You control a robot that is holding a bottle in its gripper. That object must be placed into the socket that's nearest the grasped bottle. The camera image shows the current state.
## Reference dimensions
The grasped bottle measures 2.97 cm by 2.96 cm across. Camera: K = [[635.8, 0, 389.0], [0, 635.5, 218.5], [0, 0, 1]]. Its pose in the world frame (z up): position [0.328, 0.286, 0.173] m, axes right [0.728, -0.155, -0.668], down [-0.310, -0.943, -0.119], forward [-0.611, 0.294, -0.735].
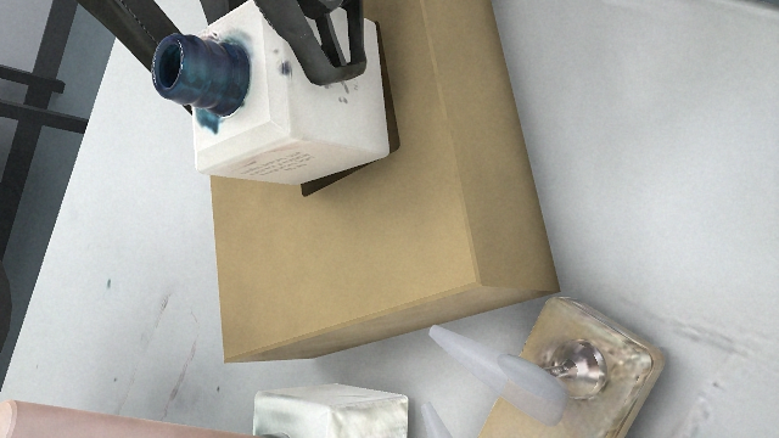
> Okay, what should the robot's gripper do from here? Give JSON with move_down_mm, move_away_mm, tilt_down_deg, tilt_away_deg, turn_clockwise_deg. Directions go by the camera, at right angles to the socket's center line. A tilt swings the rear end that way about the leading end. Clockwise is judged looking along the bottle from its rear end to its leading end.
{"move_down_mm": 0.5, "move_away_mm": 0.2, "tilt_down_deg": -3, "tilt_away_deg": 4, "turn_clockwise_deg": -8}

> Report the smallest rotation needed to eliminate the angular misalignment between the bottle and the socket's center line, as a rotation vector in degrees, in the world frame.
[-5, -1, 0]

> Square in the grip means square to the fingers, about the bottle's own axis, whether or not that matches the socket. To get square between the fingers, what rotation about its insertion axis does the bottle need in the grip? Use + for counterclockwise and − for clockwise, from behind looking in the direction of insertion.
6°

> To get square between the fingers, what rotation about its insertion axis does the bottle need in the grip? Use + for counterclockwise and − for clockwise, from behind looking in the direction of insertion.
6°

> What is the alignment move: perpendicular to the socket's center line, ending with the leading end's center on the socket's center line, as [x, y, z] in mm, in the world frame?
[-0.5, -0.3, 0.0]

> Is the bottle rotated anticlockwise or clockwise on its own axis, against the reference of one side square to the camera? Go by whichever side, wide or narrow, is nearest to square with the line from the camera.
Anticlockwise

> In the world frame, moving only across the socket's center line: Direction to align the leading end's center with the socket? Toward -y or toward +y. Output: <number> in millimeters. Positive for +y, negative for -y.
-0.3

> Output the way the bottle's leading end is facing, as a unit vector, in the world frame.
[-0.02, 0.08, -1.00]
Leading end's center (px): [335, 108]
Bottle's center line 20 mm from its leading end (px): [263, 89]
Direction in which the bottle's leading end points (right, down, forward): [0.64, 0.05, 0.77]
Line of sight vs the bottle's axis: 46°
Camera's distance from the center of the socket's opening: 14.6 cm
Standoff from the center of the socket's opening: 1.6 mm
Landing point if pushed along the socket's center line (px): [340, 109]
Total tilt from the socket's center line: 5°
